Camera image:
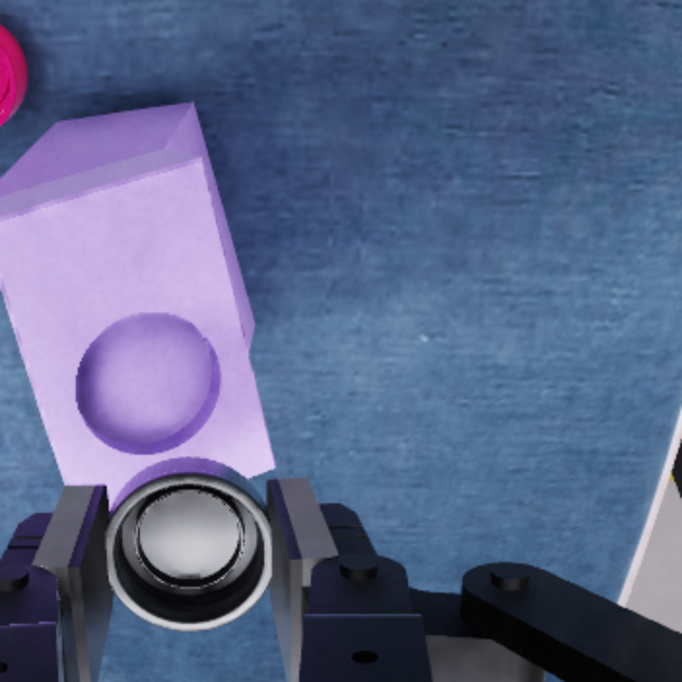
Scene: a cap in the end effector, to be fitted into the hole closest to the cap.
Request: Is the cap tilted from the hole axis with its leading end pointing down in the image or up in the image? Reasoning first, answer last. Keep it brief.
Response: Leading end at (189, 532)
10 mm back along its center line: (189, 554)
If it were straight, that would be at (205, 558)
The difference has a component of 4.4 px up in the image
At about 5.22 px/mm, that's 4.4 / 5.22 = 0.8 mm
Its back end leans asin(0.8 / 10) = 5° that way, so its leading end points down in the image
Answer: Down
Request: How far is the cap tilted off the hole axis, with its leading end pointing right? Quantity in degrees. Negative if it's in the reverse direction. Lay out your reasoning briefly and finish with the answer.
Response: Leading end at (189, 532)
10 mm back along its center line: (189, 554)
If it were straight, that would be at (205, 558)
The difference has a component of 15.7 px left
At about 5.83 px/mm, that's 15.7 / 5.83 = 2.7 mm
Its back end leans asin(2.7 / 10) = 16° that way, so its leading end points right
Answer: 16
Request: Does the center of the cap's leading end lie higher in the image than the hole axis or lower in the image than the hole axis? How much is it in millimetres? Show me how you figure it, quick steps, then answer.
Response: Leading end at (189, 532), hole at (149, 385)
Gap along the axis ≈ 29.9 mm
Pushed straight in, it lands at (149, 468)
Its miss has a component of 83.0 px down in the image
Scale that way ≈ 4.63 px/mm
Offset = 83.0 / 4.63 = 17.9 mm
Answer: Lower, 17.9 mm
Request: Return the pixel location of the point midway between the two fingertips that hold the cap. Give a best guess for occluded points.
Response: (188, 550)
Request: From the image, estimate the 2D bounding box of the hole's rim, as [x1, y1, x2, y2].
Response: [75, 312, 220, 454]
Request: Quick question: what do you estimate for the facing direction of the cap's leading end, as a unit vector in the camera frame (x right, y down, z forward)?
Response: [-0.05, -0.18, 0.98]
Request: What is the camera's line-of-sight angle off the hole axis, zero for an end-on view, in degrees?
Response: 22 degrees
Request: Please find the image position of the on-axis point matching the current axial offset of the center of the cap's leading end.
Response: (190, 437)
